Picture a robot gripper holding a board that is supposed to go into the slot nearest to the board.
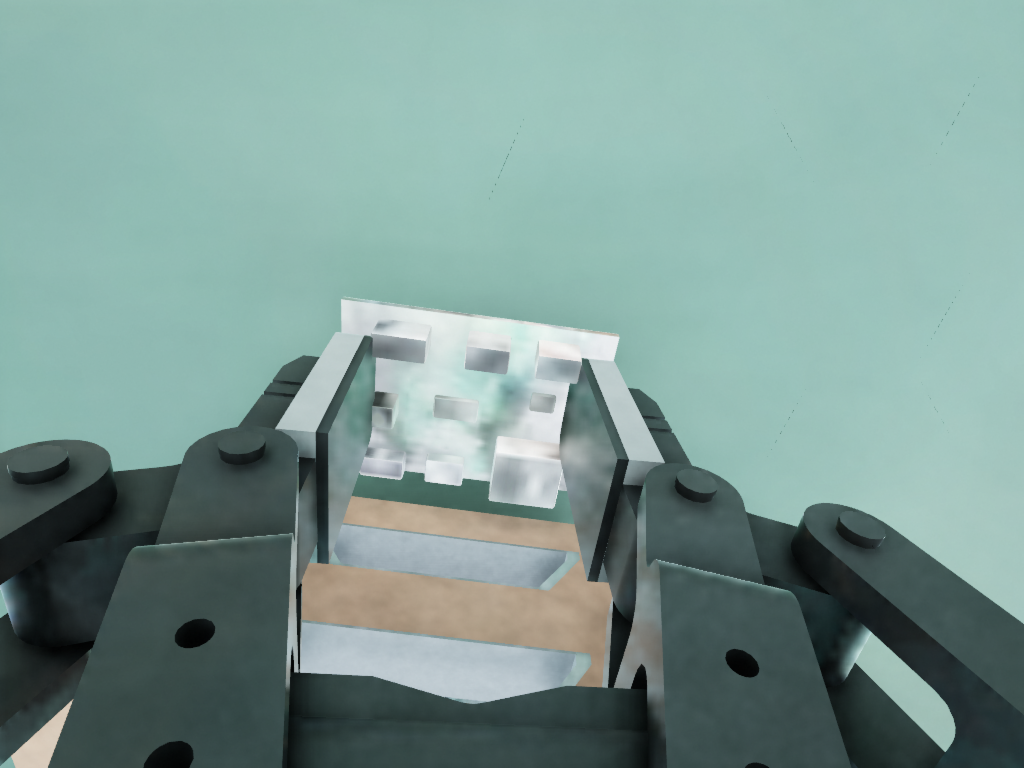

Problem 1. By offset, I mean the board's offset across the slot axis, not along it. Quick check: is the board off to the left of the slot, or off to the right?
It's off to the right.
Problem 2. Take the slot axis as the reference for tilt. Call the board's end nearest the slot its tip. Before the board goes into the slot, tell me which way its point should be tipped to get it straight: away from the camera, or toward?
Toward
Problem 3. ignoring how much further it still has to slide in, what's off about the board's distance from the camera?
it's too far
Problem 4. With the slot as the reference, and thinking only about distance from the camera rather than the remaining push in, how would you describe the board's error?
Further from the camera than the target
